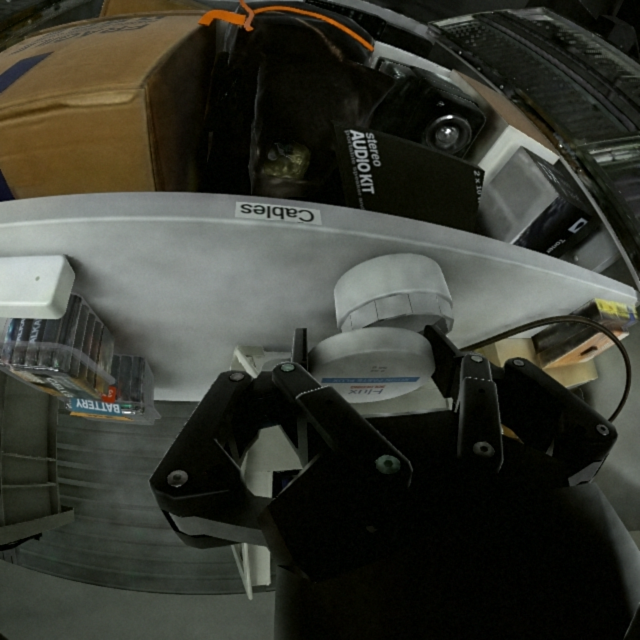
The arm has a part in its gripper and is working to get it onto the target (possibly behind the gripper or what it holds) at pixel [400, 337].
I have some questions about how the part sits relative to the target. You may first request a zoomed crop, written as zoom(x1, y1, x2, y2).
zoom(240, 170, 530, 460)
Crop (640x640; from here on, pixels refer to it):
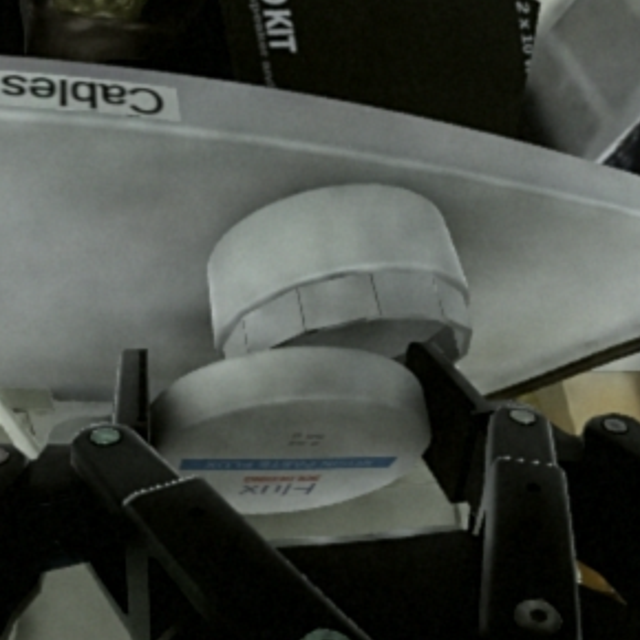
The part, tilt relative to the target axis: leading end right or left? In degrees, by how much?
1° right
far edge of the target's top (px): (354, 405)
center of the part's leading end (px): (283, 417)
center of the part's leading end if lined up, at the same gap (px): (360, 401)
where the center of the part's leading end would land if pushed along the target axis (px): (278, 385)
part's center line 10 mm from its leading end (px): (288, 457)
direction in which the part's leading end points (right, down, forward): [-0.04, -0.83, 0.55]
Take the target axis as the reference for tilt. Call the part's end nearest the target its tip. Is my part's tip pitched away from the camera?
Yes.
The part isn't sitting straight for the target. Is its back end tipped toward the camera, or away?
Toward
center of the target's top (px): (353, 369)
